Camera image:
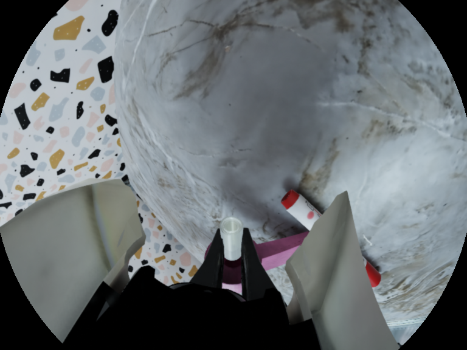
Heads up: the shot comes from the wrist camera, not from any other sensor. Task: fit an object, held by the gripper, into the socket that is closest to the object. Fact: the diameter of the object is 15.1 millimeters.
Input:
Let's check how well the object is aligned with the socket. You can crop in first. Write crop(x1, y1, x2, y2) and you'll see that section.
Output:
crop(190, 200, 290, 300)
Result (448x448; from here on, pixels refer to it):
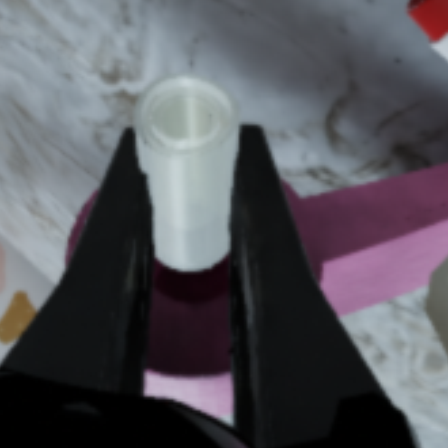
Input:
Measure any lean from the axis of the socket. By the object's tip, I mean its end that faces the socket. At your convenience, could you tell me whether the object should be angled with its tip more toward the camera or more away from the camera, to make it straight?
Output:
Away
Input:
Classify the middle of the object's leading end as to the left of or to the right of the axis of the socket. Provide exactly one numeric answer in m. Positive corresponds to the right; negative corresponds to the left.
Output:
-0.0001
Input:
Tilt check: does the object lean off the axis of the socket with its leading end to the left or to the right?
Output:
left
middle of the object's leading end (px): (190, 233)
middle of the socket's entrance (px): (193, 256)
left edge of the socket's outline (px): (142, 260)
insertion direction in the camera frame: [0.03, 0.76, 0.64]
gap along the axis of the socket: 0.0072 m
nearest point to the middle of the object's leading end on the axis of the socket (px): (191, 241)
